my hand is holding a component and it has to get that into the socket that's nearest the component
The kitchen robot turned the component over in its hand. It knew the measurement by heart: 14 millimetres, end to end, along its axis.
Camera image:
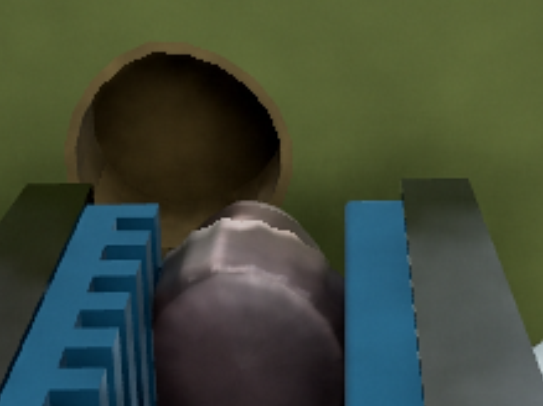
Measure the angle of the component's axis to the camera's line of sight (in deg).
24

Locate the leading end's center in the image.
x=254, y=257

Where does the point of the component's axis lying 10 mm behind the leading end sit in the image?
x=245, y=332

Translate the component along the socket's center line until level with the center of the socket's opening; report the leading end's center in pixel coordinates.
x=258, y=212

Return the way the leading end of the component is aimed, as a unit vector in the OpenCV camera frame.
[0.03, -0.39, 0.92]

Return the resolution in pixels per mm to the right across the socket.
16.2

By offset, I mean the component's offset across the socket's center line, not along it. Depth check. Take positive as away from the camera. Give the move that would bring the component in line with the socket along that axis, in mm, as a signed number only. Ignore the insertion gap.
-3.0

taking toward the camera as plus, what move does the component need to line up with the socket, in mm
+3.0 mm

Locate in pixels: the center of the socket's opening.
x=176, y=153

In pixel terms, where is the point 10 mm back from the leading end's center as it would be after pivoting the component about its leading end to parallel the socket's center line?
x=247, y=332

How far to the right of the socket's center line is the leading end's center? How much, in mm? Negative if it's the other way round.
5.6

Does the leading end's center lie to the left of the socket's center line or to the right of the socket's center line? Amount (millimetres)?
5.6 mm right
